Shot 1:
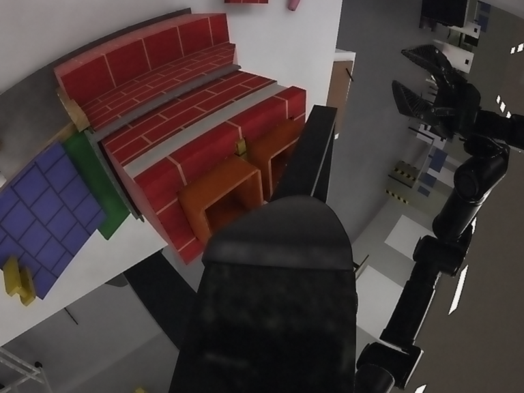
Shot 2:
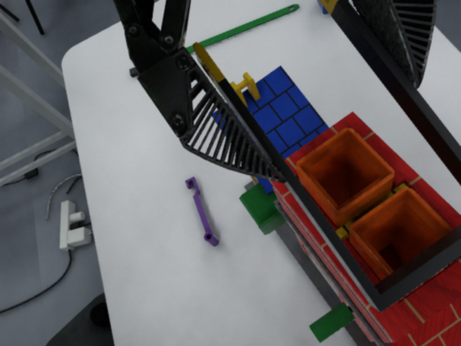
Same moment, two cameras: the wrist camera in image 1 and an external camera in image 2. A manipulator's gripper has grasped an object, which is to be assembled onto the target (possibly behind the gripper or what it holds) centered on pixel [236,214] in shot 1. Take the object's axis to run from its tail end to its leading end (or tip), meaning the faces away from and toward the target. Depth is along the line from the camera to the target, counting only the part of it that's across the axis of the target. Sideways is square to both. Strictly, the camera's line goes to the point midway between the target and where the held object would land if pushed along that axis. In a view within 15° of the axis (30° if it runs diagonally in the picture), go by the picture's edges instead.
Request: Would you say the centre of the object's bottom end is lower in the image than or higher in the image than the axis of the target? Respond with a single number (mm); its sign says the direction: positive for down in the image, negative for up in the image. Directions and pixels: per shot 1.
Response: 3.6
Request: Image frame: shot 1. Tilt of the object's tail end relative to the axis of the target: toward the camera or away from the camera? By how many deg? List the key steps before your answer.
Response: If it were straight, the object would be seen about 69° from end-on
It's seen about 78° from end-on
Its tail end leans 78 - 69 = 9° away from the camera, so its leading end points toward the camera
Final answer: Away, 9 degrees
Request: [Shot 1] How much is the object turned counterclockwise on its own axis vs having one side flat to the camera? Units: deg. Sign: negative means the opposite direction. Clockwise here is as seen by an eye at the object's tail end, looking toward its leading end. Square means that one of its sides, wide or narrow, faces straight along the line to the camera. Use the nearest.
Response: -29
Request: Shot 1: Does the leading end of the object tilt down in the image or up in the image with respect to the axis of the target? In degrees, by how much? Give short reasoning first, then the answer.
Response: Leading end at [274, 252]
10 mm back along its center line: [294, 257]
If it were straight, that would be at [290, 264]
The difference has a component of 7.9 px up in the image
At about 2.13 px/mm, that's 7.9 / 2.13 = 3.7 mm
Its tail end leans asin(3.7 / 10) = 22° that way, so its leading end points down in the image
Final answer: Down, 22 degrees
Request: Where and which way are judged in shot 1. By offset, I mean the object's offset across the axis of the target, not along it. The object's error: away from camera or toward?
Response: Toward the camera.
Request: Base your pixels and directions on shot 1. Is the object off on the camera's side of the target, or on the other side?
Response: the camera's side
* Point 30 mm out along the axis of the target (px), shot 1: [277, 244]
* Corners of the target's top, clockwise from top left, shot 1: [197, 212], [260, 165], [265, 215], [215, 257]
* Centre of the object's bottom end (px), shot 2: [339, 133]
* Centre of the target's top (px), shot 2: [343, 168]
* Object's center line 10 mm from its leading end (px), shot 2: [344, 129]
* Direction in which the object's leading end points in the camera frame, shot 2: [0.04, 0.09, 0.99]
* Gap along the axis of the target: 32.9 mm
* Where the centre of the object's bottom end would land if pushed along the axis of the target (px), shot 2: [340, 160]
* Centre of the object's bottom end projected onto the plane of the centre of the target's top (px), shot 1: [229, 216]
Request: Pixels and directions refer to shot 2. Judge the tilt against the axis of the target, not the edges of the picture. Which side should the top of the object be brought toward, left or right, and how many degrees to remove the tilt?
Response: Left, 15°
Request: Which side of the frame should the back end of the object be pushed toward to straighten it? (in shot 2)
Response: Left
